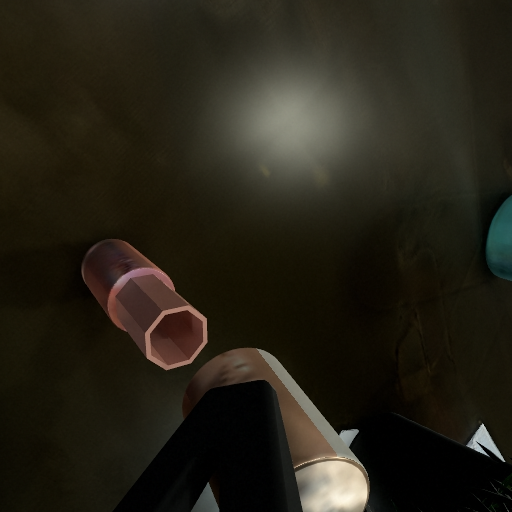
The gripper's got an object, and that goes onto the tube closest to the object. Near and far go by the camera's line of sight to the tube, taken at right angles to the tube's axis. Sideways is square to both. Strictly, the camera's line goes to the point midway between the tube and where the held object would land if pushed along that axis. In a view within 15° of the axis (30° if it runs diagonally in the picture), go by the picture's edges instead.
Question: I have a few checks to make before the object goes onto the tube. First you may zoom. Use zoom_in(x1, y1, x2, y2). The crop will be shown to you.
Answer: zoom_in(110, 272, 350, 512)
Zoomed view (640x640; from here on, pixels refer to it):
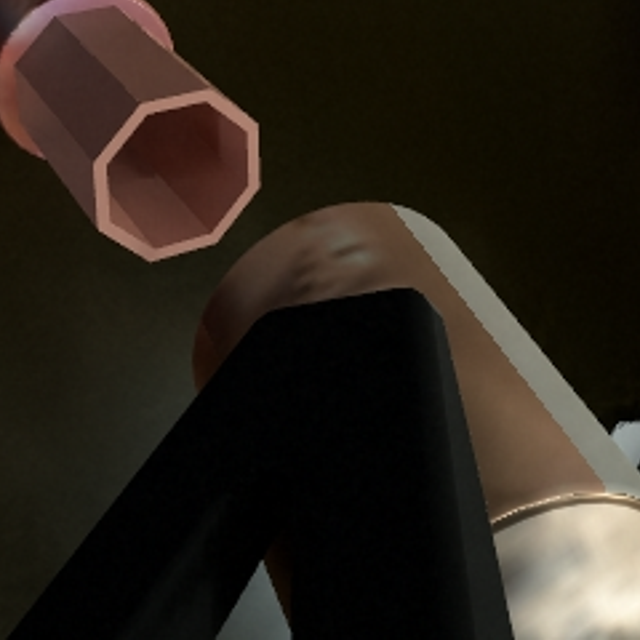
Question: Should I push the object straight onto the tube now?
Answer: No. Tilt the object's tail end 9 degrees to the right, pivoting on its leading end. Then push it straight on.
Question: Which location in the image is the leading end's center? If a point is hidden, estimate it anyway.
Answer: [333, 326]
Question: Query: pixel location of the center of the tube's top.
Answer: [180, 175]
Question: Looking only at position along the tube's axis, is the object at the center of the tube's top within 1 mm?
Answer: no
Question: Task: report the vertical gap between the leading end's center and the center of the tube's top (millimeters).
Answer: 34.4 mm
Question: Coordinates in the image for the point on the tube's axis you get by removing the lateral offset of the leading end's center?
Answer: [327, 332]
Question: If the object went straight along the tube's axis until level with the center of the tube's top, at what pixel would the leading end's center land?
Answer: [185, 171]
